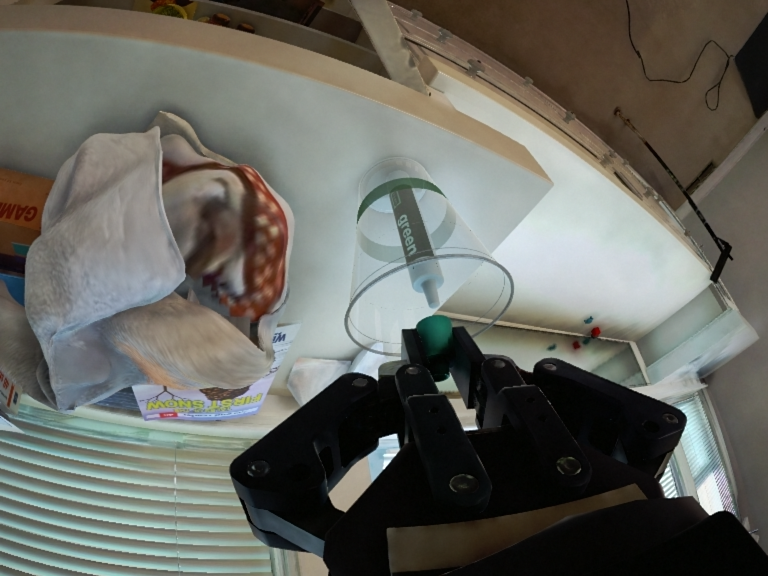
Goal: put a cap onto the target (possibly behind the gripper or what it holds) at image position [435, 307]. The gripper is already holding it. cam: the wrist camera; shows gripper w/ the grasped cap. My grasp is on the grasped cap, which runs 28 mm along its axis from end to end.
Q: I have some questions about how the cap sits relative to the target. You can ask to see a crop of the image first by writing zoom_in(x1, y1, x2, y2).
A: zoom_in(340, 260, 480, 400)
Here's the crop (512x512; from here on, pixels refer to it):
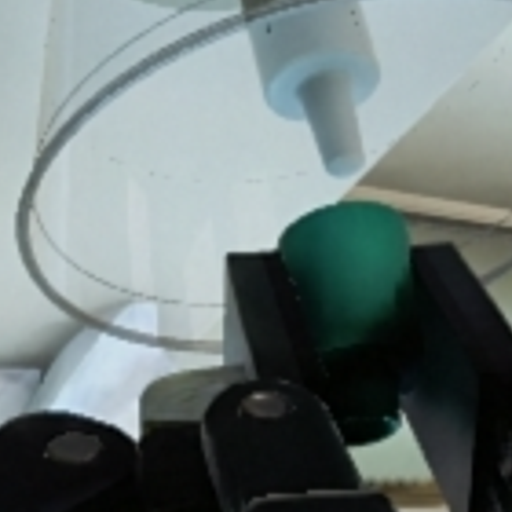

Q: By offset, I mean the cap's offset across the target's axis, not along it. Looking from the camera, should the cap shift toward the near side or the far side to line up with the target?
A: Far side

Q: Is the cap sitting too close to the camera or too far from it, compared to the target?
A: Too close

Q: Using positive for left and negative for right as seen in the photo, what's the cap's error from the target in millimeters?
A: +3 mm

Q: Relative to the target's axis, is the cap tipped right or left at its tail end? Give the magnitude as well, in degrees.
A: Left, 8.4°

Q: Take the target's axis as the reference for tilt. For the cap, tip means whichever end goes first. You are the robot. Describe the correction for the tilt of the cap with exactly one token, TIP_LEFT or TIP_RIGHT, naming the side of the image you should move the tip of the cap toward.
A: TIP_LEFT

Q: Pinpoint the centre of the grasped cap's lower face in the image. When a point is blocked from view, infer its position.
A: x=341, y=234

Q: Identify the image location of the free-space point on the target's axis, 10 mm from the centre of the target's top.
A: x=366, y=233

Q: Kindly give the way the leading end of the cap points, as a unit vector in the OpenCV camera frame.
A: [-0.01, -0.80, 0.60]

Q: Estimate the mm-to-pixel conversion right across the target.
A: 7.1

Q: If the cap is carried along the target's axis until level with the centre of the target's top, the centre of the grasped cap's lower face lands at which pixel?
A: x=315, y=142

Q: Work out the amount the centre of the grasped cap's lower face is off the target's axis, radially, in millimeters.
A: 11 mm
